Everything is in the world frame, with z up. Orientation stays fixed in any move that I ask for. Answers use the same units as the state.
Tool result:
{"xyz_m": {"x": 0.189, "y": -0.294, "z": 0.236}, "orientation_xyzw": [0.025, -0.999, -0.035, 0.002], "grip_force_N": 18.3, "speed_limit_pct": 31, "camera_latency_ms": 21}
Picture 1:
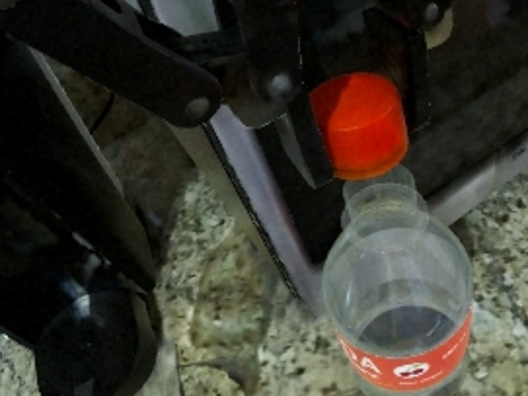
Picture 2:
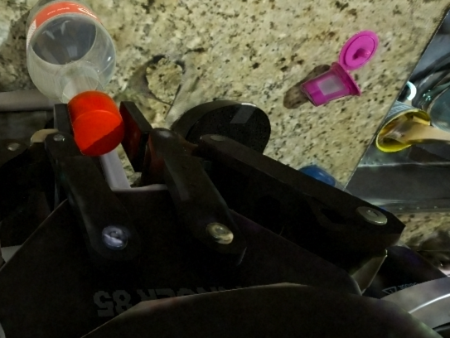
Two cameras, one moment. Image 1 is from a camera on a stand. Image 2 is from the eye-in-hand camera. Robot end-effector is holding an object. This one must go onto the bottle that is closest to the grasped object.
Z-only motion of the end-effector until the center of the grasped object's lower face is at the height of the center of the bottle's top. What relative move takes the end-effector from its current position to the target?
{"x": 0.000, "y": 0.000, "z": -0.035}
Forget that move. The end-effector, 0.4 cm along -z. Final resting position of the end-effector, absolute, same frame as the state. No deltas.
{"x": 0.189, "y": -0.294, "z": 0.232}
